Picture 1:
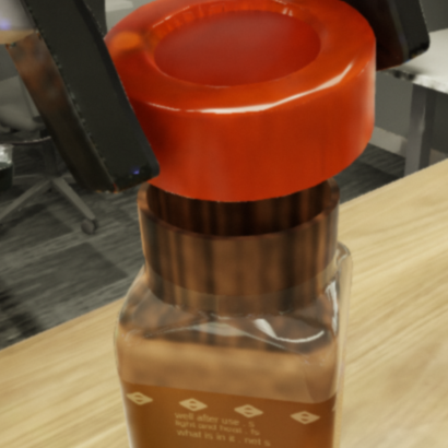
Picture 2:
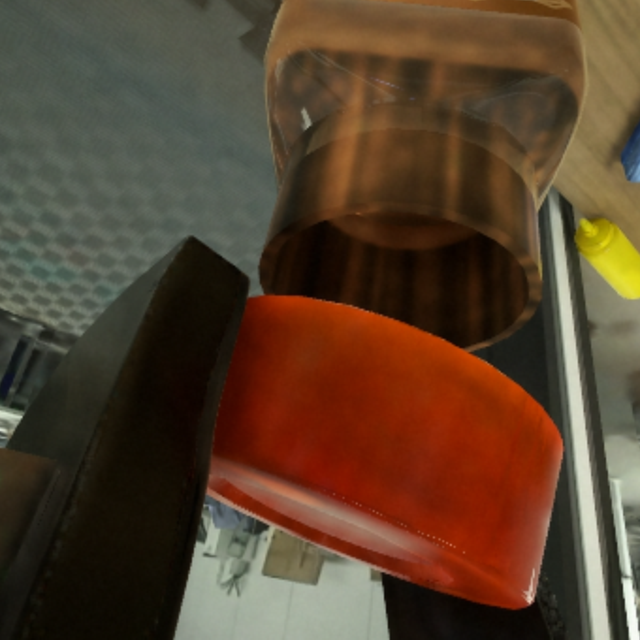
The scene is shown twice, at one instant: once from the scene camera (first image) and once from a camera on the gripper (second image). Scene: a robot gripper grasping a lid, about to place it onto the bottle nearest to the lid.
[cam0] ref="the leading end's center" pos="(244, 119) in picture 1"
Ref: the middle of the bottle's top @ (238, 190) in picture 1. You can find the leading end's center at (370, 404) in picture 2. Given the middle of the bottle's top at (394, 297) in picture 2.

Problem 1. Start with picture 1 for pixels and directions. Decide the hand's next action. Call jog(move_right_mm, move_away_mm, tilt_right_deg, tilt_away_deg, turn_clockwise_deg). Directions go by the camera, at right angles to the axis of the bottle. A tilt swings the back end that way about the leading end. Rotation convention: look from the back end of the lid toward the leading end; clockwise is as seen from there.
jog(-1.5, 2.0, 4, 13, 0)
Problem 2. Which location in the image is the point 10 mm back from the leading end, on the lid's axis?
(238, 67)
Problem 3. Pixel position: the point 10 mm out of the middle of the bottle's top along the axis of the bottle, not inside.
(236, 140)
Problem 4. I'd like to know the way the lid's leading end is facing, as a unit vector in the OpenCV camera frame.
[0.03, 0.71, 0.70]
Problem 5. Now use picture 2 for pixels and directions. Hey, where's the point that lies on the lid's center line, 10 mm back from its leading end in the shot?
(340, 484)
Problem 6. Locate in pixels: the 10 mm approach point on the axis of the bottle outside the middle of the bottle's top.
(387, 365)
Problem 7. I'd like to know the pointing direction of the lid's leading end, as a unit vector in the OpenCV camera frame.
[0.34, -0.80, 0.50]
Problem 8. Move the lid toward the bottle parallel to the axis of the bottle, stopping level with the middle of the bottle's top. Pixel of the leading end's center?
(381, 303)
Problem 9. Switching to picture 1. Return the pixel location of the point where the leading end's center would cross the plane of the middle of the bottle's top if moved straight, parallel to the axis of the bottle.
(246, 195)
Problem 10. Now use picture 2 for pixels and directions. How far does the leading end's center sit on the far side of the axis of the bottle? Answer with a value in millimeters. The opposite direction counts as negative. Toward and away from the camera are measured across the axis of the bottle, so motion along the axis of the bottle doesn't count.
2
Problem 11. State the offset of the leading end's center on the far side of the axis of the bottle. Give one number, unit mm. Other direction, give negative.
2
